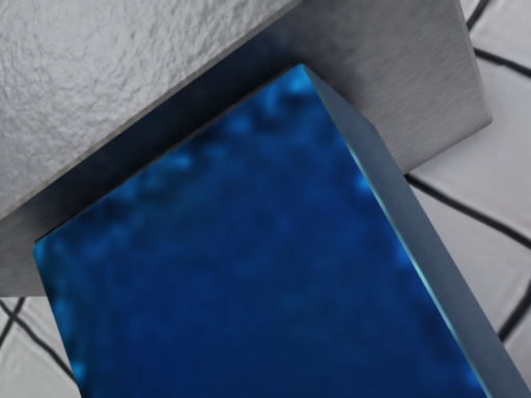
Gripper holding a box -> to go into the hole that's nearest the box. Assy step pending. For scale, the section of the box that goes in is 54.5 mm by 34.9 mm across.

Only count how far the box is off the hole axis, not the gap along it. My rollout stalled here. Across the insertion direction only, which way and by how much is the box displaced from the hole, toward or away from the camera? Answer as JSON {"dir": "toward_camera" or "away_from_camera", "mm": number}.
{"dir": "toward_camera", "mm": 4.4}
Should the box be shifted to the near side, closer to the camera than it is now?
No
